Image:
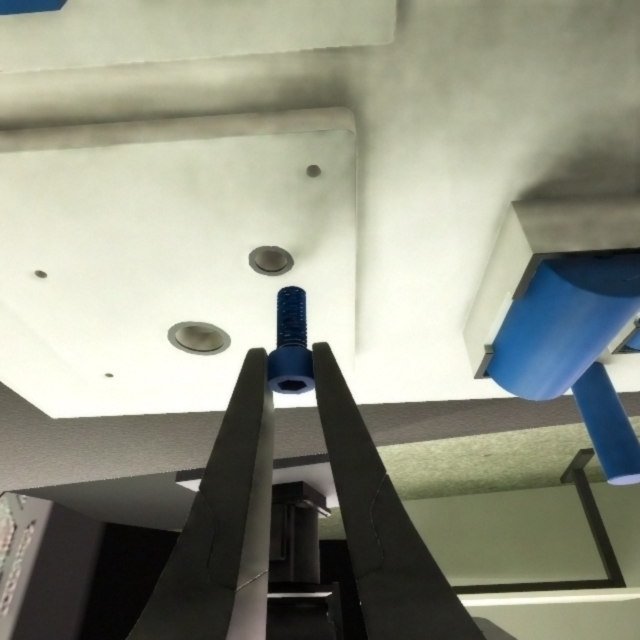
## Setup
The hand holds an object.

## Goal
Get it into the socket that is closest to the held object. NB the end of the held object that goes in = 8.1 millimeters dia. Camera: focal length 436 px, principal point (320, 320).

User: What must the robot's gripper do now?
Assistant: Tilt the object's tail end 4° toward the viewer, pivoting on its leading end. Shift the object 6 mm to the left and 3 mm toward the viewer. Then guide it straight in.
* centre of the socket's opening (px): (270, 261)
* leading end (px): (291, 293)
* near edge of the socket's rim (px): (271, 250)
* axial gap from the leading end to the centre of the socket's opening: 9 mm
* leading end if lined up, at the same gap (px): (269, 284)
